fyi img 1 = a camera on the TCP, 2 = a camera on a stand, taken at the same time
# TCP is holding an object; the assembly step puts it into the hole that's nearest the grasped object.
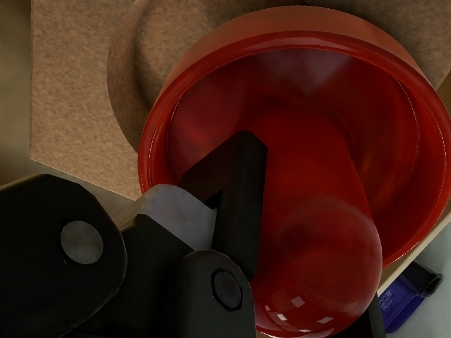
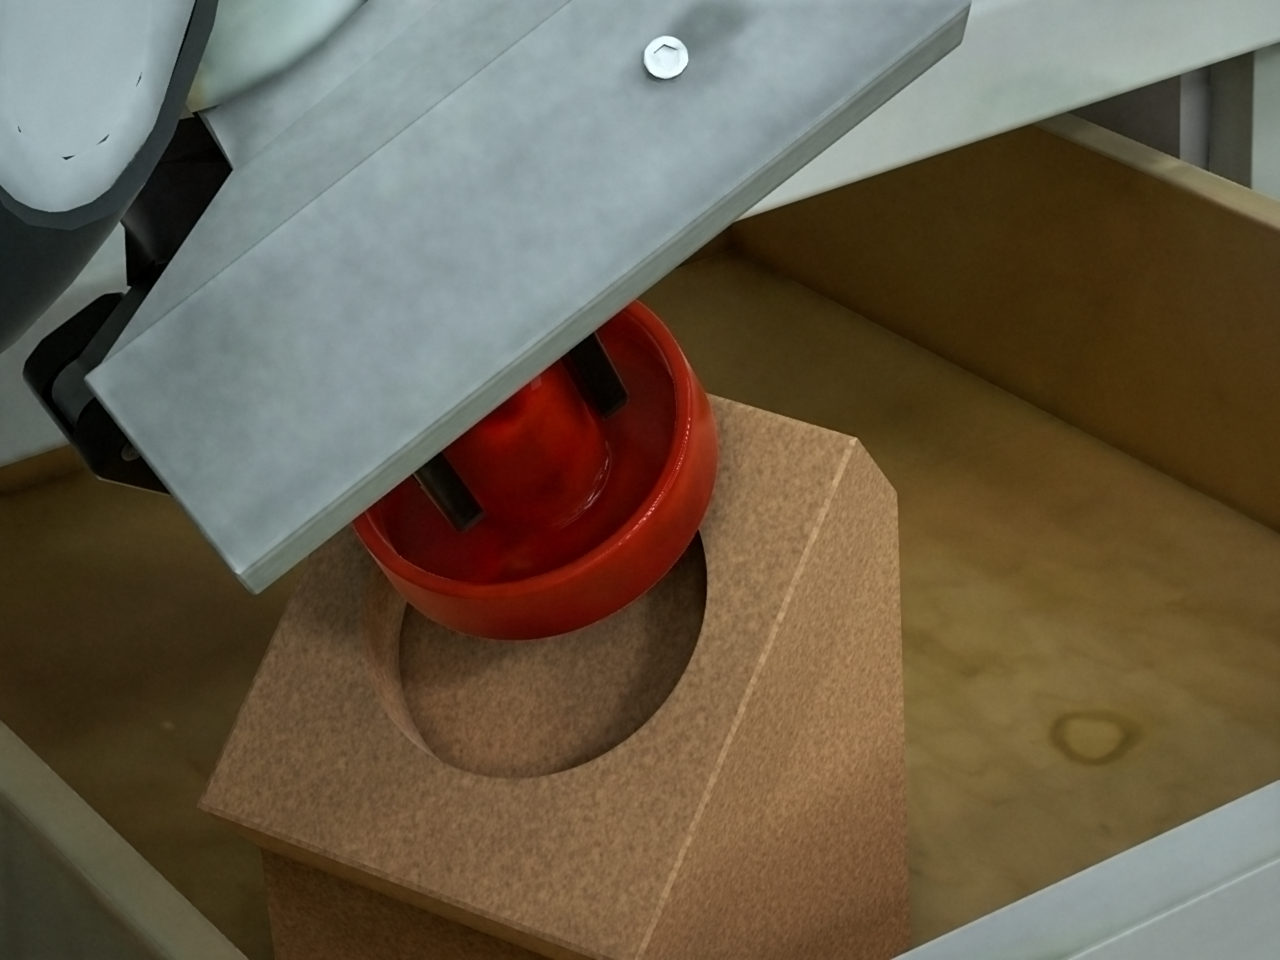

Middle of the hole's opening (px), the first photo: (221, 103)
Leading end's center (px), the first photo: (288, 144)
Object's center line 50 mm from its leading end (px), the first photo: (295, 288)
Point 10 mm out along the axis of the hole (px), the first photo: (213, 118)
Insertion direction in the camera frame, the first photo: [0.23, -0.54, 0.81]
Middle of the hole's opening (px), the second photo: (531, 600)
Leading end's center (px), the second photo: (543, 479)
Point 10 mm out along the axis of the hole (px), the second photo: (514, 585)
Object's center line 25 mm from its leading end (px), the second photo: (504, 418)
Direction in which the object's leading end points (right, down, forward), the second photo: [0.28, 0.48, 0.83]
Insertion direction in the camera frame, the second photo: [0.31, 0.35, 0.88]
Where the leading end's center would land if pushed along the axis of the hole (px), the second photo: (564, 500)
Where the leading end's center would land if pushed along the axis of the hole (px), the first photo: (293, 124)
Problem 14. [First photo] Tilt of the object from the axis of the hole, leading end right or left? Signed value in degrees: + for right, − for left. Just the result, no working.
-8.0
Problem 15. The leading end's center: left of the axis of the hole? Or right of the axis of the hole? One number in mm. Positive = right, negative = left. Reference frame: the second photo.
6.9
